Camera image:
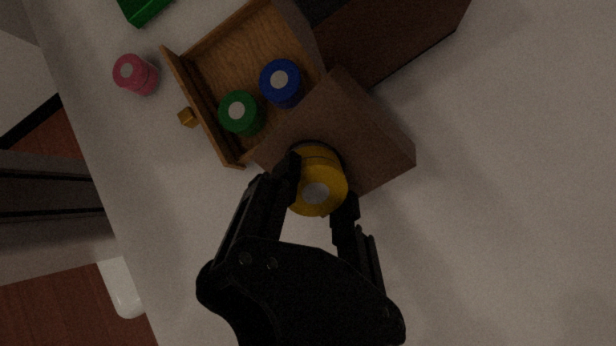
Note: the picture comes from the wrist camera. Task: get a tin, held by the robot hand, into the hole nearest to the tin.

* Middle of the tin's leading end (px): [310, 167]
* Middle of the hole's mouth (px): [314, 167]
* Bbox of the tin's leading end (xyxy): [282, 142, 339, 190]
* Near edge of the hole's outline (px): [324, 142]
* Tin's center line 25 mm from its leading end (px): [315, 191]
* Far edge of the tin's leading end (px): [303, 189]
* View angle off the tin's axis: 34 degrees
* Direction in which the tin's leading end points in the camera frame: [-0.10, -0.56, 0.82]
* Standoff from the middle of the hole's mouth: 6.9 mm
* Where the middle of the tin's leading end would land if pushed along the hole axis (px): [313, 161]
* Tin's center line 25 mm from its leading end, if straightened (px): [299, 193]
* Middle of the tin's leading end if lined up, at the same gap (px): [311, 173]

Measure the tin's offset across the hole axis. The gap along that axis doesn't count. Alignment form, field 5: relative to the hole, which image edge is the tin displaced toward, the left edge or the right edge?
Left edge

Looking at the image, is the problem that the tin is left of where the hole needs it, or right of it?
It's left of it.

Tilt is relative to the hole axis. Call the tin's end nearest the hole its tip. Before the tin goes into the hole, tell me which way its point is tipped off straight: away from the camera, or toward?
Away

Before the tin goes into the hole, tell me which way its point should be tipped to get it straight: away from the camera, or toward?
Toward

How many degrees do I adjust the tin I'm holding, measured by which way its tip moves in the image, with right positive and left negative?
18°

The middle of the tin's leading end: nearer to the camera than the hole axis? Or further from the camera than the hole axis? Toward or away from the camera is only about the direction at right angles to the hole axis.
Nearer

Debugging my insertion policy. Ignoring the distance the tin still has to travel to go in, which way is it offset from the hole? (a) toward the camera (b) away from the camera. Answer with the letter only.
a
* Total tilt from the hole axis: 21 degrees
